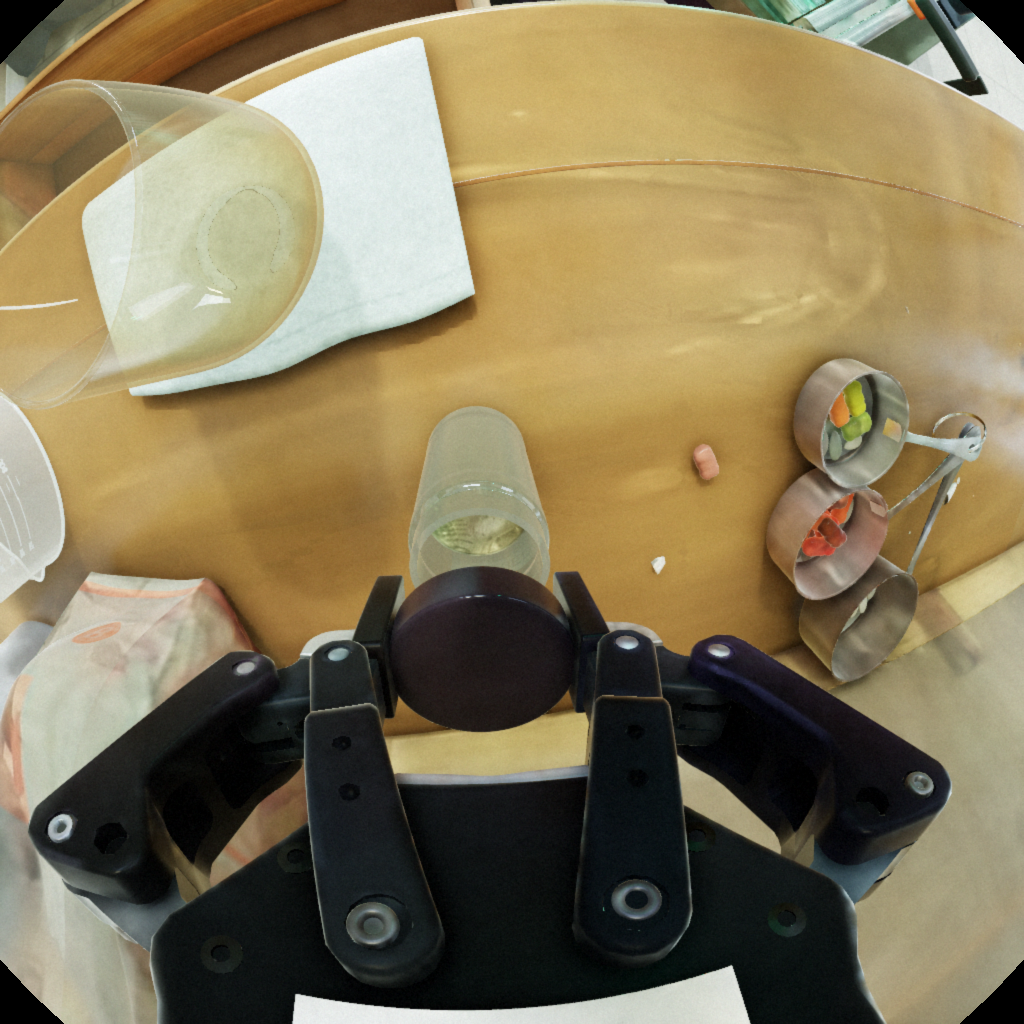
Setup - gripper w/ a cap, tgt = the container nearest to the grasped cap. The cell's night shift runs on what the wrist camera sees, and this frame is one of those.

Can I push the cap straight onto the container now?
No. Tilt the cap's rear end 5° to the far side, pivoting on its leading end. Shift the cap 8 mm to the near side. Then slide it straight on.
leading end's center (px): x=481, y=641
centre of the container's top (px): x=479, y=569
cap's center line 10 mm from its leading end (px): x=482, y=668
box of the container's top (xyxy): [410, 508, 550, 621]
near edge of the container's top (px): x=477, y=507
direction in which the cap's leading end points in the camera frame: [-0.08, -0.41, 0.91]
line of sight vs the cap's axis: 40°
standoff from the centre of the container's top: 19 mm
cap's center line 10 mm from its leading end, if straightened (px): x=482, y=670
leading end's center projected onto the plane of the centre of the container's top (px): x=479, y=592
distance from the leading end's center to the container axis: 8 mm
